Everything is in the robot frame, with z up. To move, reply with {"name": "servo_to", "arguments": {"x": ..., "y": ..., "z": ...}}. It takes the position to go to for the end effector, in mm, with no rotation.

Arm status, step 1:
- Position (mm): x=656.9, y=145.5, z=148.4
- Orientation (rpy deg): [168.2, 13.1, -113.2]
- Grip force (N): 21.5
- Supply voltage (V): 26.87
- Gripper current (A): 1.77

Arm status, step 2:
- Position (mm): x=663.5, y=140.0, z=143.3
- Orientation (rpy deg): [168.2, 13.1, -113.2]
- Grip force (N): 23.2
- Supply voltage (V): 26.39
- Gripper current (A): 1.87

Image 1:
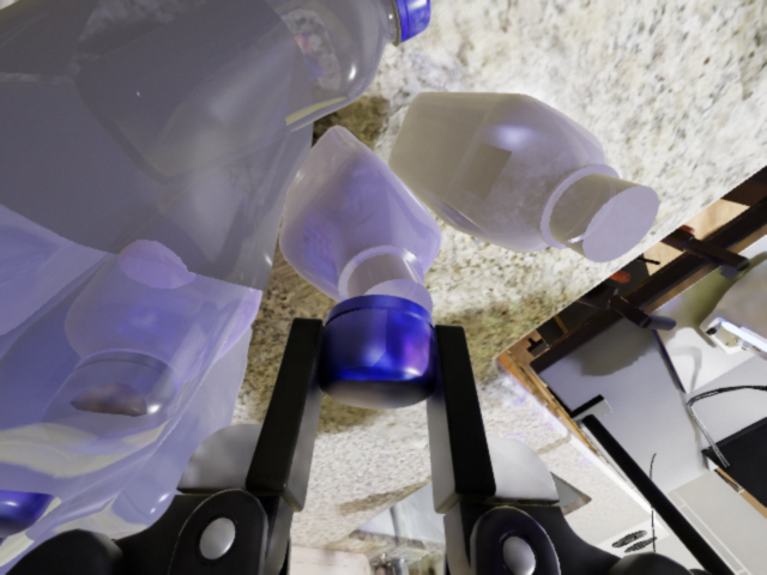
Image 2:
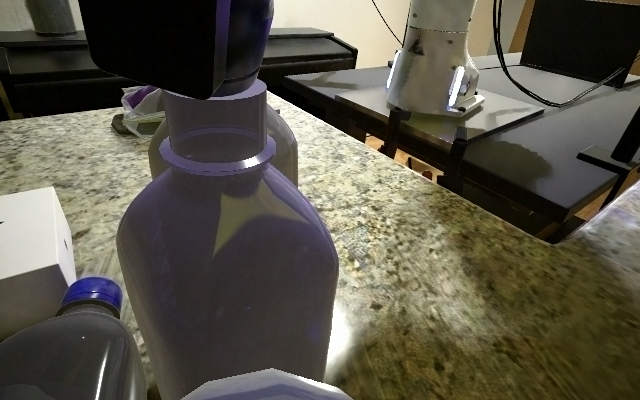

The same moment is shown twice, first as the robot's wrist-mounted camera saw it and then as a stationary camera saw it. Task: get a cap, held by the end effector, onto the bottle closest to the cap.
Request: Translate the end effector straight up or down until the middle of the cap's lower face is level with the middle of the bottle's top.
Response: {"name": "servo_to", "arguments": {"x": 663.5, "y": 140.0, "z": 135.2}}
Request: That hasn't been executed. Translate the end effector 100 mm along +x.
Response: {"name": "servo_to", "arguments": {"x": 763.5, "y": 140.0, "z": 143.3}}
